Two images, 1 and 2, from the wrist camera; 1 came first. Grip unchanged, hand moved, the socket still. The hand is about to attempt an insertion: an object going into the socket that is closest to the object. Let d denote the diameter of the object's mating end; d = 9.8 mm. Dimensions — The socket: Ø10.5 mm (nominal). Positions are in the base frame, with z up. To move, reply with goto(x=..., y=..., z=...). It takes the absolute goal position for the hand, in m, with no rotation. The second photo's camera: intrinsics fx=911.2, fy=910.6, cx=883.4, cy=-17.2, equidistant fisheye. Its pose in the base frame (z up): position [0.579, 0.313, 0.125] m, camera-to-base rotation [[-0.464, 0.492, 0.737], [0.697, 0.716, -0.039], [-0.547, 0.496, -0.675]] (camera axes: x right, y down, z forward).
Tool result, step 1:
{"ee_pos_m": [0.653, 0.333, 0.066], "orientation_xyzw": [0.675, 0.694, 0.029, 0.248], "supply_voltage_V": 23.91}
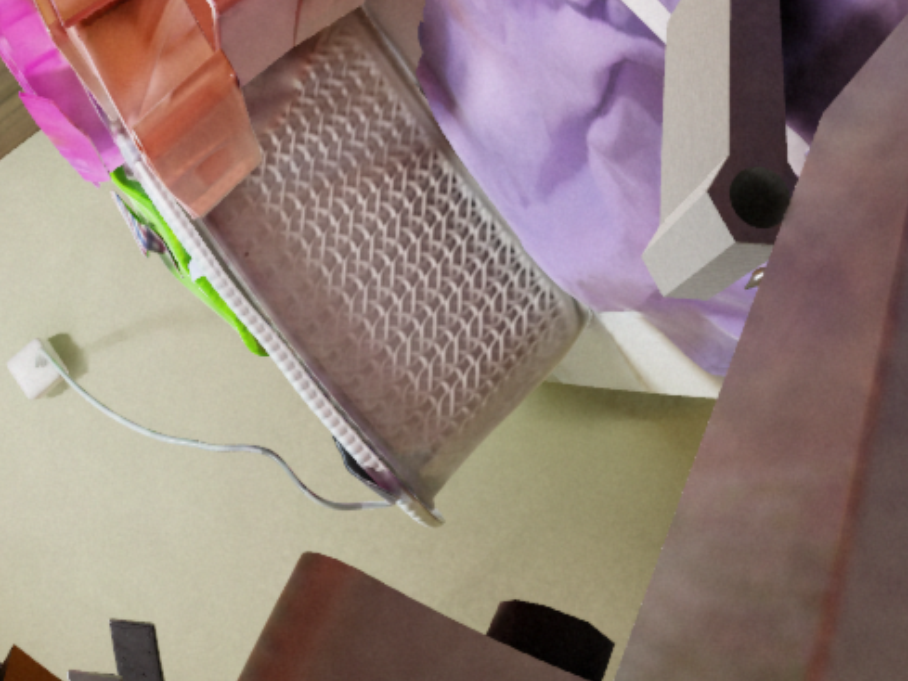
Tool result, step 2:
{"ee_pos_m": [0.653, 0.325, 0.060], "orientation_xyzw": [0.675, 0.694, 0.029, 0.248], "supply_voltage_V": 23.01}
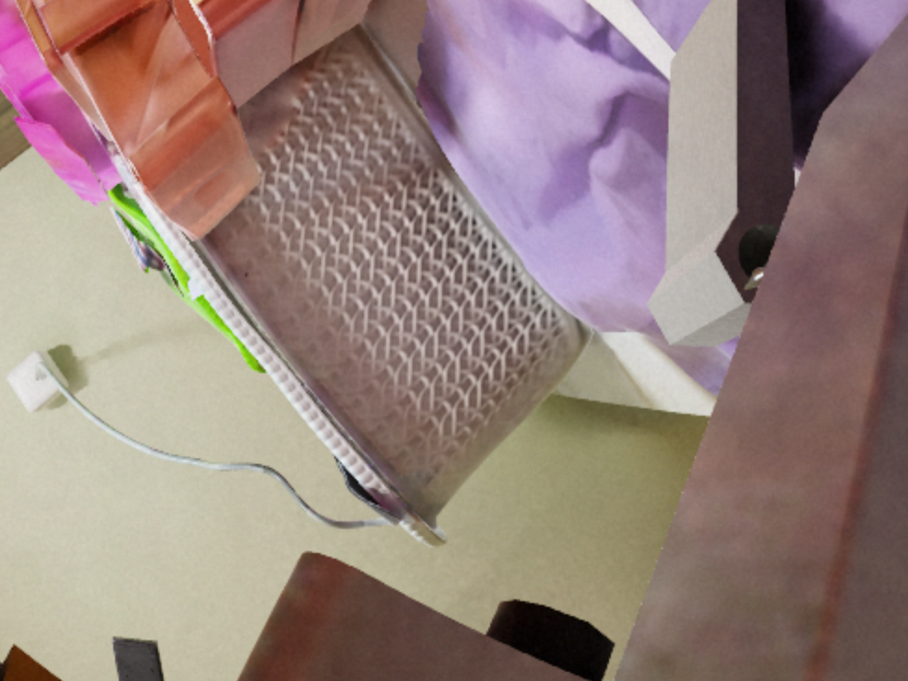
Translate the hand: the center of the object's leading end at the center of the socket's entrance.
goto(x=0.656, y=0.325, z=0.052)

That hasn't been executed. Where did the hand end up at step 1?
[0.653, 0.333, 0.066]
